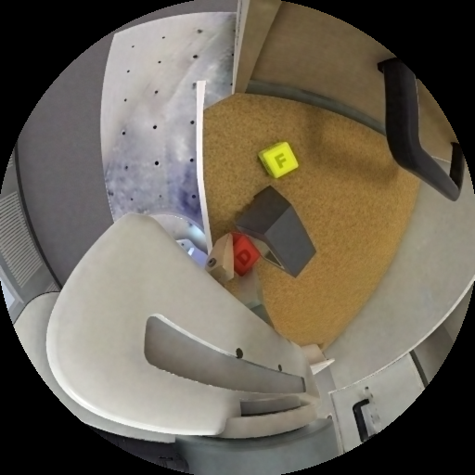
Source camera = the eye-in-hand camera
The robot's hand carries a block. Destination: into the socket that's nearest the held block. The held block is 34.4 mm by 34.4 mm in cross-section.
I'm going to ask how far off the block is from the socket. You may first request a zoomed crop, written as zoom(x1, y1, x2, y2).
zoom(200, 170, 310, 280)
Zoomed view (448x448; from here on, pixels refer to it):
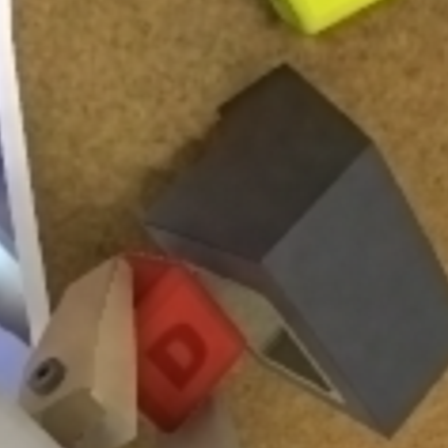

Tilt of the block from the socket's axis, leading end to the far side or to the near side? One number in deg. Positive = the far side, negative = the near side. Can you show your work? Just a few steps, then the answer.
If it were straight, the block would be seen about 80° from end-on
It's seen about 75° from end-on
Its rear end leans 80 - 75 = 5° to the near side, so its leading end points to the far side
Answer: 5

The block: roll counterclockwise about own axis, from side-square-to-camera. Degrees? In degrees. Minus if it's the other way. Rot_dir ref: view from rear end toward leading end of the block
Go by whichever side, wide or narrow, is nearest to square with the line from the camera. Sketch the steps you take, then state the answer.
Across its leading end, its midline runs from (153, 252) to (220, 332)
Square to the camera, that would run from (144, 254) to (232, 333)
So it's rolled about 29° clockwise
Answer: -29
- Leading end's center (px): (188, 293)
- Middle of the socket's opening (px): (260, 330)
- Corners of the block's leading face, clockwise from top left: (126, 246), (185, 258), (254, 344), (190, 321)
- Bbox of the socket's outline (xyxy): [188, 267, 337, 397]
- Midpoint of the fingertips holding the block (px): (144, 327)
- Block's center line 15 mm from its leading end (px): (152, 333)
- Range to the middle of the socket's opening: 18.9 cm
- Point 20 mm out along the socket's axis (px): (211, 382)
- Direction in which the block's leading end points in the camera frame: [0.66, -0.71, 0.25]
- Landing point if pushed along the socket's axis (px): (204, 277)
